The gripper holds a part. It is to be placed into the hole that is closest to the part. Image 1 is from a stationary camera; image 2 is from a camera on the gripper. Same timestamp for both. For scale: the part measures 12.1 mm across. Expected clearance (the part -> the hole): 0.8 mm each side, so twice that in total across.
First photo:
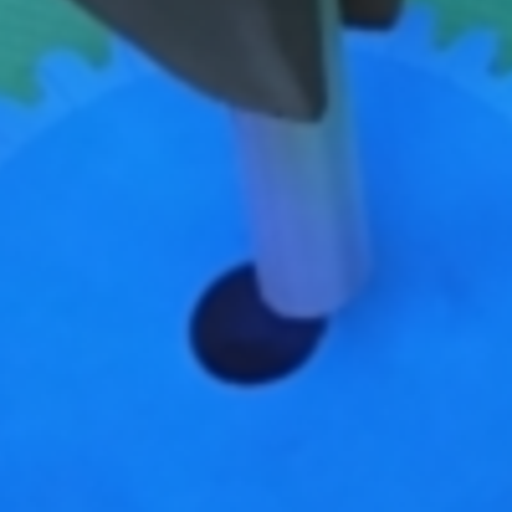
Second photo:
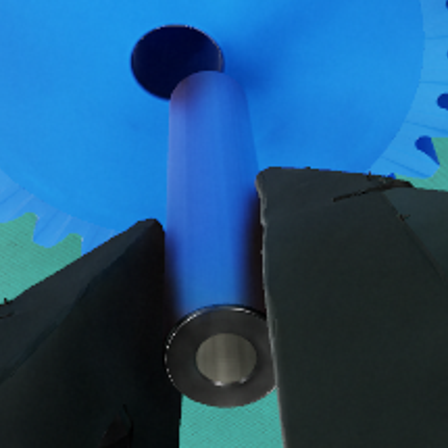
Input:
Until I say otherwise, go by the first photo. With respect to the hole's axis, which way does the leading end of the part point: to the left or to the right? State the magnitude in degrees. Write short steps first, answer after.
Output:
Leading end at (316, 273)
10 mm back along its center line: (305, 204)
If it were straight, that would be at (315, 216)
The difference has a component of 9.5 px to the left
At about 9.79 px/mm, that's 9.5 / 9.79 = 1.0 mm
Its back end leans asin(1.0 / 10) = 6° that way, so its leading end points to the right
Answer: 6° right
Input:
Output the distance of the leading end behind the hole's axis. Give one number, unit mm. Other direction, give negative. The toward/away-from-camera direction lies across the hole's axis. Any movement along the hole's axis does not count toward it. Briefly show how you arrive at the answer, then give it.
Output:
The first photo: leading end at (316, 273), hole at (259, 319)
The second photo: leading end at (208, 105), hole at (177, 64)
Let g be the gap along the axis, d the offset away from the first photo's camera, and s the offset to the right in the first photo
s ≈ 6.1 mm
In the first photo it looks 3.5 mm out along the axis: 0.53 g + 0.85 d - 0.03 s = 3.5
In the second photo it looks 6.0 mm out along the axis: 0.57 g - 0.66 d + 0.49 s = 6.0
Solving: g = 6.0 mm, d = 0.6 mm
Answer: 0.6
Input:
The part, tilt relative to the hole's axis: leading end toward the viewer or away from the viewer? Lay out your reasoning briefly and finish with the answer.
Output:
Leading end at (316, 273)
10 mm back along its center line: (305, 204)
If it were straight, that would be at (315, 216)
The difference has a component of 13.9 px away from the viewer
At about 8.26 px/mm, that's 13.9 / 8.26 = 1.7 mm
Its back end leans asin(1.7 / 10) = 10° that way, so its leading end points toward the viewer
Answer: toward
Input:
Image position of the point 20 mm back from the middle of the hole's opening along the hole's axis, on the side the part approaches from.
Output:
(254, 204)
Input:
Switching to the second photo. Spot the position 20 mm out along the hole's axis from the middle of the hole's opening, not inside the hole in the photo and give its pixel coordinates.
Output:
(171, 147)
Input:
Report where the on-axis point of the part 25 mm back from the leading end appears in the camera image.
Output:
(214, 194)
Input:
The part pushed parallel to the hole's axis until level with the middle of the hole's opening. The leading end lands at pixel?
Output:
(208, 83)
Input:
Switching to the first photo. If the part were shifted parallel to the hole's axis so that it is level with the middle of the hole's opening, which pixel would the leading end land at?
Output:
(316, 305)
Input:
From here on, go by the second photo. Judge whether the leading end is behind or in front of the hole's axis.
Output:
behind
